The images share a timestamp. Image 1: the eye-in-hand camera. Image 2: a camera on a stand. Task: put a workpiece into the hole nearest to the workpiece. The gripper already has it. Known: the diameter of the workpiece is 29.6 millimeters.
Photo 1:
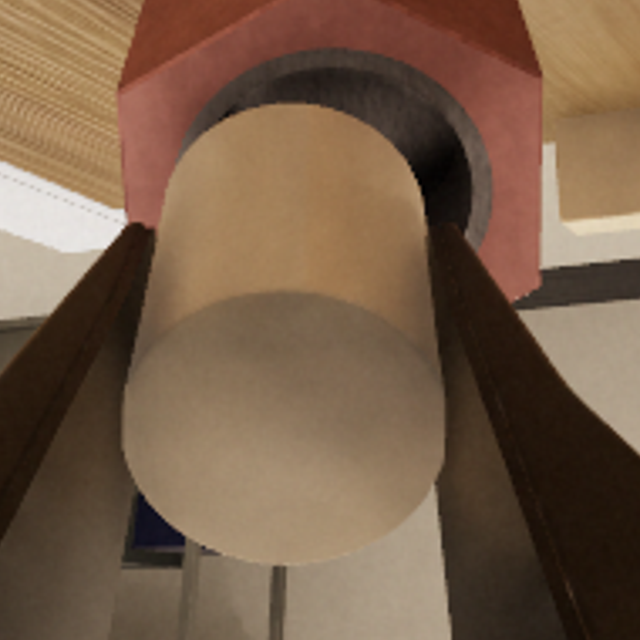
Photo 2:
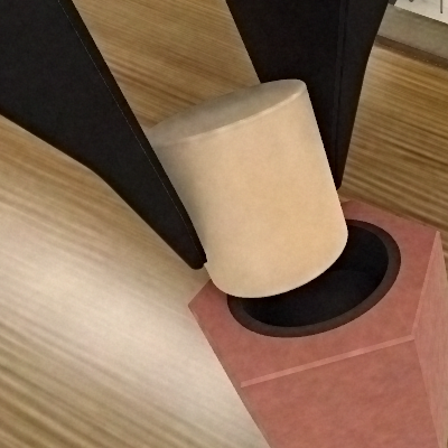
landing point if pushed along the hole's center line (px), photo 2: [289, 274]
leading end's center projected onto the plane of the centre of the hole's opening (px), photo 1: [295, 181]
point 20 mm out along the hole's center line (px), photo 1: [335, 311]
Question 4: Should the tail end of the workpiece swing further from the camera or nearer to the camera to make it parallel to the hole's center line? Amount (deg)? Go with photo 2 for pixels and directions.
further, 1 deg
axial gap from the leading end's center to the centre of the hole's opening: 7.2 mm
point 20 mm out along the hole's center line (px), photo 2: [281, 186]
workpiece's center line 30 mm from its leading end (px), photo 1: [283, 429]
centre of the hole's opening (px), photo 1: [334, 195]
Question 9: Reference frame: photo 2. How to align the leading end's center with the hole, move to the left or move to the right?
right
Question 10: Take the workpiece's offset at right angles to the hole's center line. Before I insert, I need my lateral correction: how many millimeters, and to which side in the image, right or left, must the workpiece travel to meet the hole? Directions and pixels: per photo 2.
4.9 mm, right
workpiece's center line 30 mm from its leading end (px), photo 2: [223, 110]
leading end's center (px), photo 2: [278, 248]
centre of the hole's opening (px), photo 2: [310, 267]
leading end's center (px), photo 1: [294, 218]
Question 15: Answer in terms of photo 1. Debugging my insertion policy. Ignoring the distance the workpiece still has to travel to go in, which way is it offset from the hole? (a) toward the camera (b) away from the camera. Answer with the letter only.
a
